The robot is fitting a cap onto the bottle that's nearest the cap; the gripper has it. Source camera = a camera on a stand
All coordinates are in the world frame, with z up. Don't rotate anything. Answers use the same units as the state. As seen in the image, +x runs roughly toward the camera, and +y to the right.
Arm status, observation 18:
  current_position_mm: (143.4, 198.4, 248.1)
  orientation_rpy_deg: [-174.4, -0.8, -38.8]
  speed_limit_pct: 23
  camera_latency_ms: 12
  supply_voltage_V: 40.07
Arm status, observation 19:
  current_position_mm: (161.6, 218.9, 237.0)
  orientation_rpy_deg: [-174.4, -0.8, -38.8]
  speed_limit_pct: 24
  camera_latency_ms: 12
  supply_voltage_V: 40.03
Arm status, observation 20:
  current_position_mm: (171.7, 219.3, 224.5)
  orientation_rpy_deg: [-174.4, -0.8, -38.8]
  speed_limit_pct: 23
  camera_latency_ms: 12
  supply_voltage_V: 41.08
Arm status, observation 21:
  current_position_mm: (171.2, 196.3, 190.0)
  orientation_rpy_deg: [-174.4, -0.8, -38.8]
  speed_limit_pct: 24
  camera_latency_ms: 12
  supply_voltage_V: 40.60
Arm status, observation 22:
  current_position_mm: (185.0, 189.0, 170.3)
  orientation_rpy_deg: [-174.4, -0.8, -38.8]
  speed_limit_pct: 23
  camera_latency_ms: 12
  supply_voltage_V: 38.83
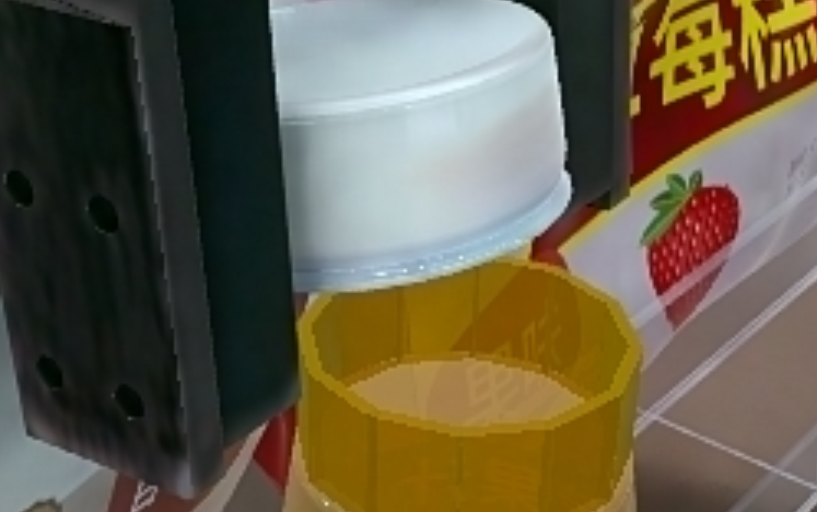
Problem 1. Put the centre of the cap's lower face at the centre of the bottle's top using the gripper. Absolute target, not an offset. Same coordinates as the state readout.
(195.5, 198.1, 162.8)
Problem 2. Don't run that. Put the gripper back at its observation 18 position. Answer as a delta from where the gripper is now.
(-41.6, 9.4, 77.8)
